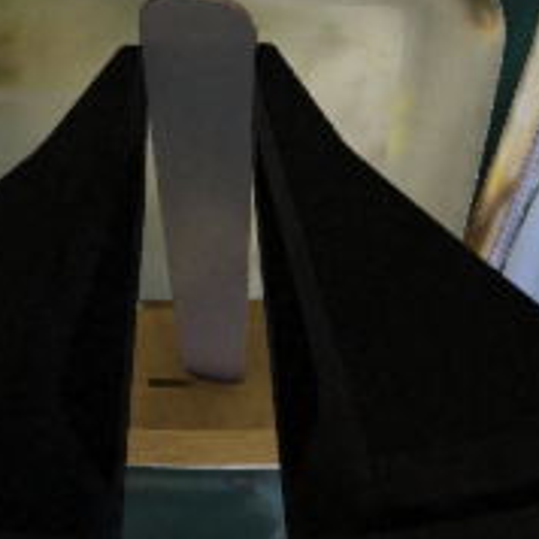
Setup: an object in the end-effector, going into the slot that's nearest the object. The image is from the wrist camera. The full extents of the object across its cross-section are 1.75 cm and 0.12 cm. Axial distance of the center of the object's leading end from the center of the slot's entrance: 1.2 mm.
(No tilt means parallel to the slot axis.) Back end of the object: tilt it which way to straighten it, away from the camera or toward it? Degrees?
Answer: Away from the camera, 5.5°
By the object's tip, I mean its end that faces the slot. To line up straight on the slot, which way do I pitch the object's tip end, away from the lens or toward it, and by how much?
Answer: Toward the lens, 5.5°
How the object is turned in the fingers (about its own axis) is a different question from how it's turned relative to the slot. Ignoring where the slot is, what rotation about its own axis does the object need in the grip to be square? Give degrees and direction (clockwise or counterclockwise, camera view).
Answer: 12.6° counterclockwise
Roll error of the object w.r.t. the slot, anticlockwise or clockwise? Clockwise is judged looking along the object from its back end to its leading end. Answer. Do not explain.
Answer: clockwise
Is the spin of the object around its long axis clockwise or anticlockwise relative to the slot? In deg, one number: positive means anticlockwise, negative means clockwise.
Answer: -12.3
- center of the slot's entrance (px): (180, 383)
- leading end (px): (214, 381)
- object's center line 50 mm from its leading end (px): (210, 311)
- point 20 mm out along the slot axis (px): (176, 353)
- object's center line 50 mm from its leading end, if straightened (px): (210, 294)
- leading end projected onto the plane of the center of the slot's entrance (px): (214, 382)
